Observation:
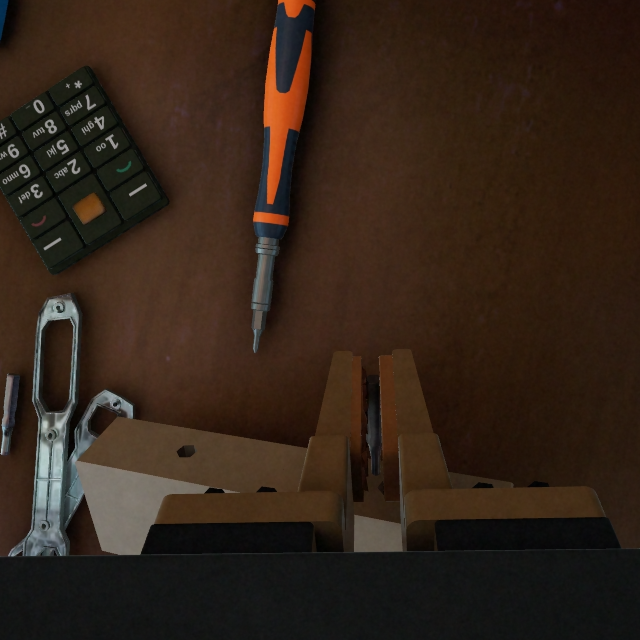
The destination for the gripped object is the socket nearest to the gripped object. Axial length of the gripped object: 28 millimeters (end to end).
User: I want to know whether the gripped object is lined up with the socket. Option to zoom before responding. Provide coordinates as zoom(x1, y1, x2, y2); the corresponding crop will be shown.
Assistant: zoom(260, 340, 440, 520)
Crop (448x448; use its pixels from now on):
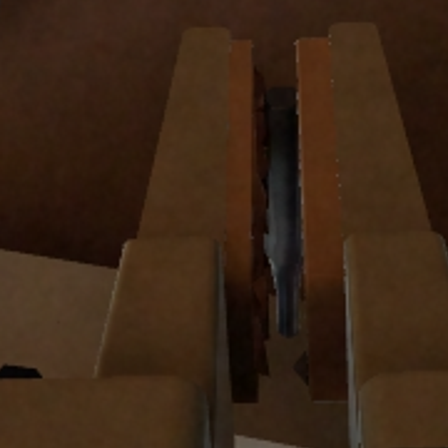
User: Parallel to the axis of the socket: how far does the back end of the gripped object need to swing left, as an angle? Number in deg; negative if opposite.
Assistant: 0
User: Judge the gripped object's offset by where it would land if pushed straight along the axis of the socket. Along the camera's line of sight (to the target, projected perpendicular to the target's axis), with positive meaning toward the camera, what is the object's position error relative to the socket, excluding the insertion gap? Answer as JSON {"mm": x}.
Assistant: {"mm": -2}
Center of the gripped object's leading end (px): [288, 332]
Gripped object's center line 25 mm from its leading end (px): [283, 123]
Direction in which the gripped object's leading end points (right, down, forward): [0.06, 0.88, 0.48]
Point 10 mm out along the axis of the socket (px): [319, 288]
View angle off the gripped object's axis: 49°
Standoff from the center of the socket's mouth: 3 mm
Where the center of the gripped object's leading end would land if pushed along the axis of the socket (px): [289, 354]
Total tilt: 1°
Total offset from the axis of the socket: 4 mm
